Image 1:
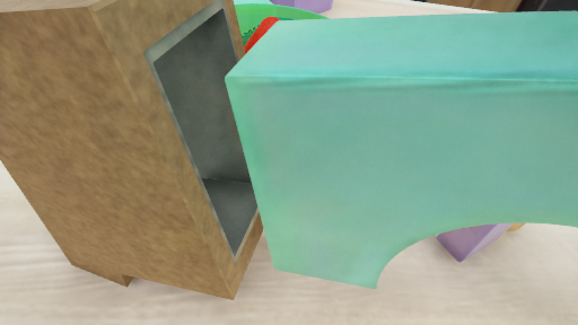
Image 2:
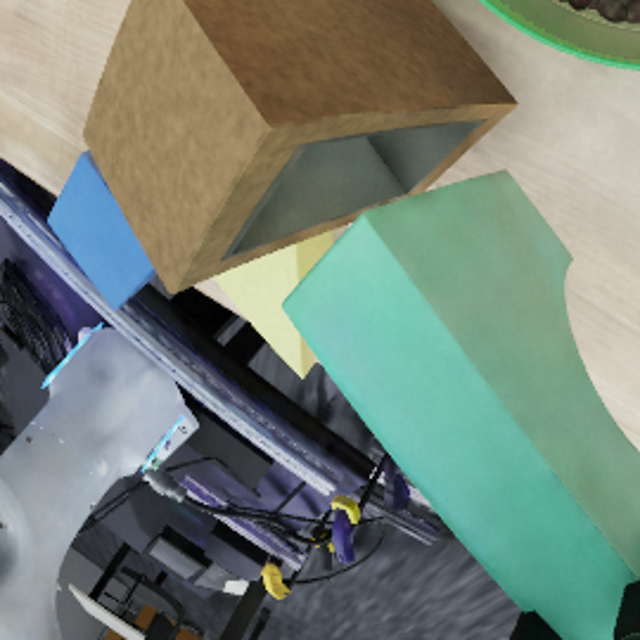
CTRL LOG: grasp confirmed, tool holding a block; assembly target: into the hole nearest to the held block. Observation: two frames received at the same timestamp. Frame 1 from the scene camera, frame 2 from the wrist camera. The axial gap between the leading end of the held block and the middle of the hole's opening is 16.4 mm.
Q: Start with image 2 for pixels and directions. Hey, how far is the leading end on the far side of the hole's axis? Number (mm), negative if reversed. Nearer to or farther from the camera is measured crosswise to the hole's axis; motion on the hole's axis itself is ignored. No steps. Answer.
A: 2.9
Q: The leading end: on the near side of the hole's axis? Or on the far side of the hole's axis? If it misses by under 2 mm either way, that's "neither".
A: far side
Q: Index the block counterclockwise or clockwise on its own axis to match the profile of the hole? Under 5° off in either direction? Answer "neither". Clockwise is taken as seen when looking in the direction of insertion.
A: neither
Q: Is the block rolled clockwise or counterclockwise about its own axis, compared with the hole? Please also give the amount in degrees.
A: clockwise, 2°
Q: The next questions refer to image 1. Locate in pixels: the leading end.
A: [273, 156]
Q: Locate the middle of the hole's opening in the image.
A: [229, 144]
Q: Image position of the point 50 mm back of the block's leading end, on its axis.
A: [437, 172]
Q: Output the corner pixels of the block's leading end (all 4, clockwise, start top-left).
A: [274, 19], [299, 197], [272, 269], [222, 74]
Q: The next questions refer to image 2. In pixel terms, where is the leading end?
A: [405, 224]
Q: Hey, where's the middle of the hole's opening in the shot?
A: [370, 176]
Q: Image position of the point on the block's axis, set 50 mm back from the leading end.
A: [515, 369]
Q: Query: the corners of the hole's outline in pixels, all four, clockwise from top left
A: [306, 146], [482, 121], [407, 193], [231, 254]
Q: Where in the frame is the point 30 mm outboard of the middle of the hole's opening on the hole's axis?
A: [434, 262]
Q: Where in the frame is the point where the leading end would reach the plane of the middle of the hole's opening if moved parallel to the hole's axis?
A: [371, 178]
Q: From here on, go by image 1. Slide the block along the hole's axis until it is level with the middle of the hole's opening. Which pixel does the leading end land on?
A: [229, 152]
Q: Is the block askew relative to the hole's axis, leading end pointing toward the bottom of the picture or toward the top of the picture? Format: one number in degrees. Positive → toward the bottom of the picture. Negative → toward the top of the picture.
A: 0
